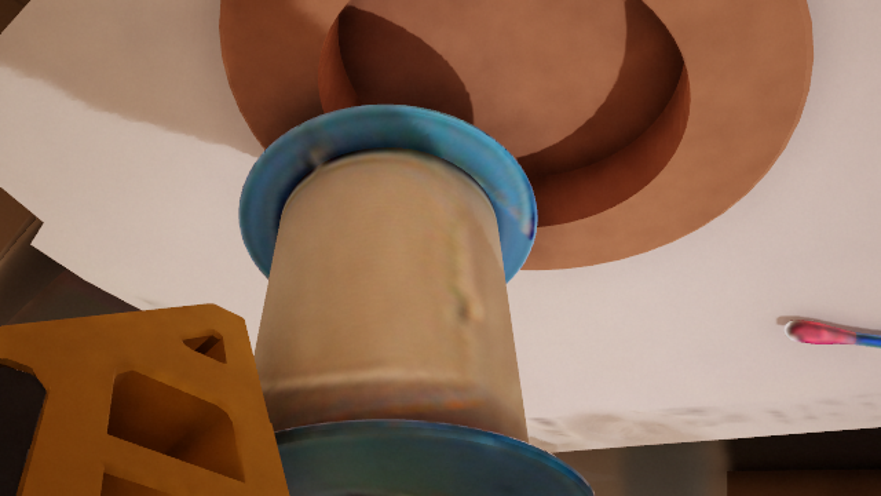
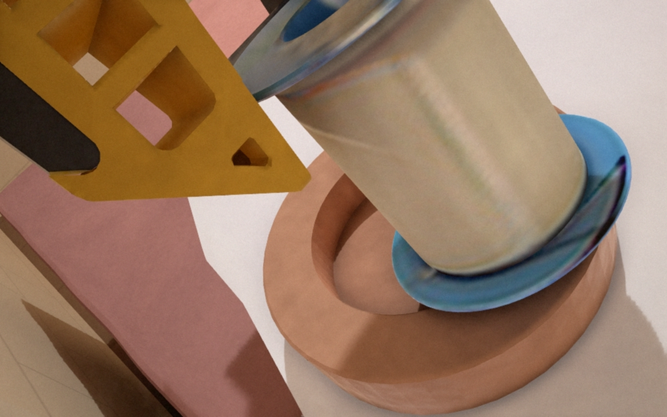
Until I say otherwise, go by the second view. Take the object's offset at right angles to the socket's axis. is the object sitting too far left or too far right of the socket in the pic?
too far right
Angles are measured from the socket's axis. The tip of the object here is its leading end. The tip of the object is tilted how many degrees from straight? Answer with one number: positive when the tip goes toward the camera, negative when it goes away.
+12.8°
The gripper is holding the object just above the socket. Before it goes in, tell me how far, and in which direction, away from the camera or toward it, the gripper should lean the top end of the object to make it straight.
12.8 degrees, toward the camera
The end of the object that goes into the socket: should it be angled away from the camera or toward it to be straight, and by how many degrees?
Away from the camera, 12.8°
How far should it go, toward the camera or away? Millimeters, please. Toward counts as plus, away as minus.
-20.7 mm
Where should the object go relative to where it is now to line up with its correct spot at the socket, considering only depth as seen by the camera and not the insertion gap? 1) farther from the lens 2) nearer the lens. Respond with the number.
1
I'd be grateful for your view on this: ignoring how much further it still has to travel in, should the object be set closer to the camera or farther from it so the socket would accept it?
farther
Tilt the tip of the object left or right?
Left
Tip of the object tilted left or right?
Right
